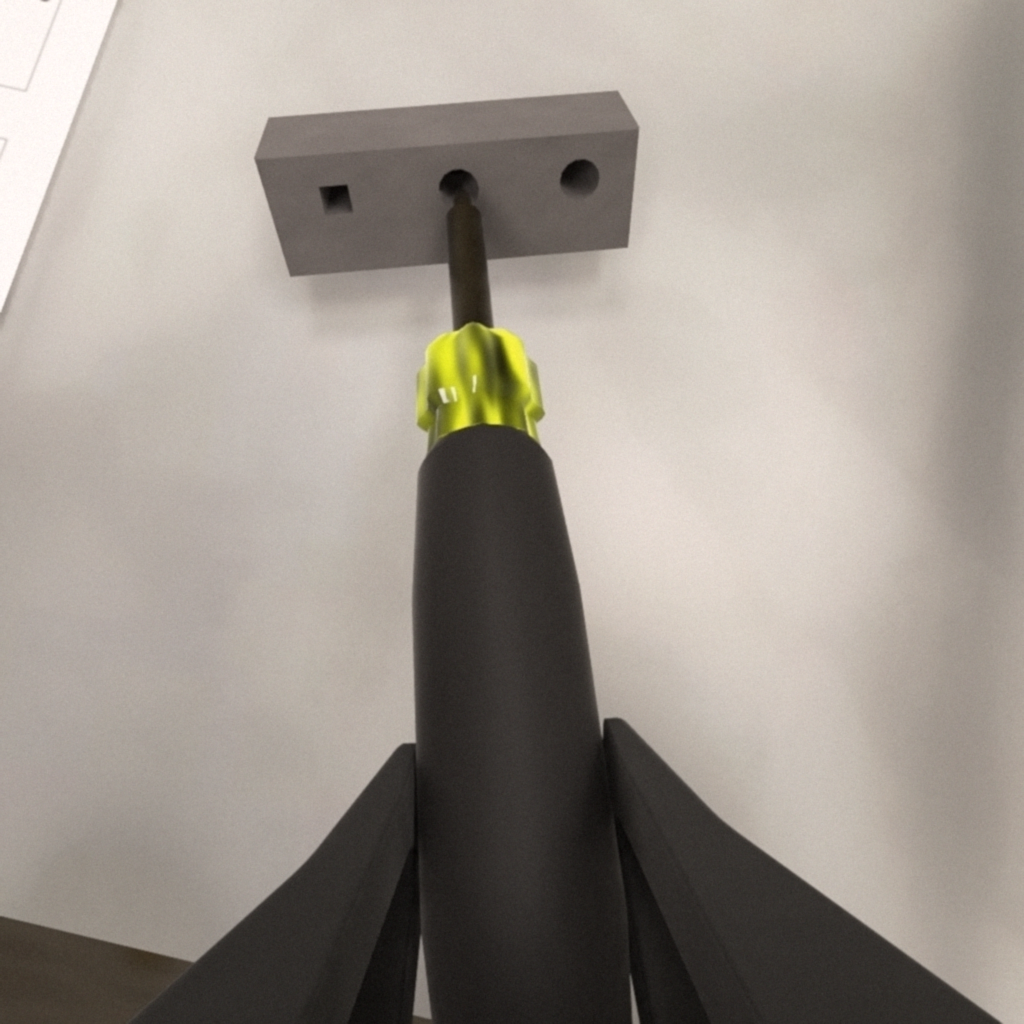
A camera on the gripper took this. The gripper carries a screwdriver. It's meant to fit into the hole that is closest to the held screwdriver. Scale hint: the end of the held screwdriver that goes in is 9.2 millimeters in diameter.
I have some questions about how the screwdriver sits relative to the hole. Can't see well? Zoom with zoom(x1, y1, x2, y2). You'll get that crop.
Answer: zoom(390, 120, 530, 260)
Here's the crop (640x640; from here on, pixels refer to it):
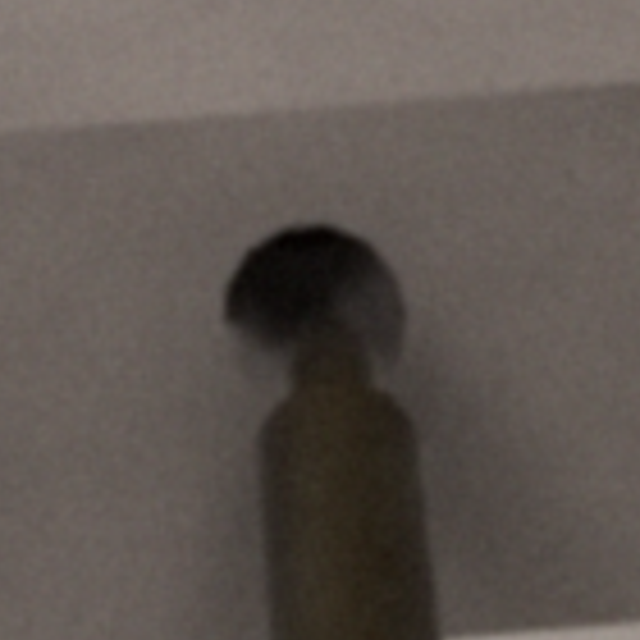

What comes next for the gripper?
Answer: Tilt the screwdriver's rear end 10° toward the camera, pivoting on its leading end. Move the screwdriver 0.8 mm left and 2.2 mm away from the camera. Then push it straight in.

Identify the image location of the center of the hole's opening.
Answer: (314, 319)

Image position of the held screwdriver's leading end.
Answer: (324, 288)

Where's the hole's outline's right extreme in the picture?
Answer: (407, 309)

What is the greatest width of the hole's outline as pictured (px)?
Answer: 189 px

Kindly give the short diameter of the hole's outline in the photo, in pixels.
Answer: 181 px

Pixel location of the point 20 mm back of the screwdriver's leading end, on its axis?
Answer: (343, 516)

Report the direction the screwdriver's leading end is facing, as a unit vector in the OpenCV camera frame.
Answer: [-0.09, -0.85, 0.52]

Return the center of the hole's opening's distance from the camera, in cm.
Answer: 20.0 cm

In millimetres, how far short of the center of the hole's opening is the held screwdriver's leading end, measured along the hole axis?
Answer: 1.3 mm

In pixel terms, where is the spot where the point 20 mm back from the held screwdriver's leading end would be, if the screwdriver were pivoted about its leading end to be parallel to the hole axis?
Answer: (344, 453)

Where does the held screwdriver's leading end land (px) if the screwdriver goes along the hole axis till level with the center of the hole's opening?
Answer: (323, 279)

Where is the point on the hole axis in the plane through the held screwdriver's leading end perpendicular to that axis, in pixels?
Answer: (315, 329)
